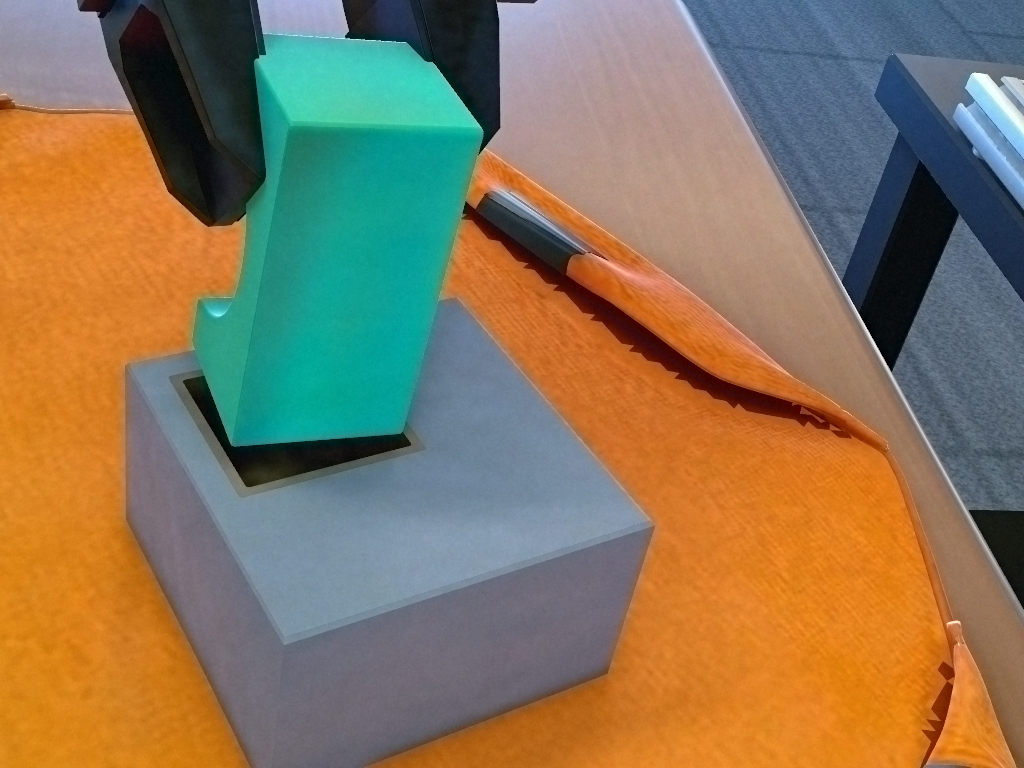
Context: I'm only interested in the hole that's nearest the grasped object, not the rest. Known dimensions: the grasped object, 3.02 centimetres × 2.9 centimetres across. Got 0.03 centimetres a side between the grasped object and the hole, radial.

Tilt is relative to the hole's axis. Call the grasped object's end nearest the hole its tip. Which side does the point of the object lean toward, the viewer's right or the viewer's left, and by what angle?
The viewer's left, 5°

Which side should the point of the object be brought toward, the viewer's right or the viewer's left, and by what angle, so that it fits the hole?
The viewer's right, 5°

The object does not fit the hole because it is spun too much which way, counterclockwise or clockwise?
clockwise

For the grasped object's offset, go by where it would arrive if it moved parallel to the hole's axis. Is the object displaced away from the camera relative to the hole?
Yes

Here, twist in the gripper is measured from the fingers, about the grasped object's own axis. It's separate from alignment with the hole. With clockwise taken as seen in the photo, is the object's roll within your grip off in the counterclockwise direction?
No

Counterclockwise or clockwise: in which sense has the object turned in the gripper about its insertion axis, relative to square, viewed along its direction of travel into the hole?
Clockwise

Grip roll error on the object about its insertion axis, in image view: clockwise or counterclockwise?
clockwise
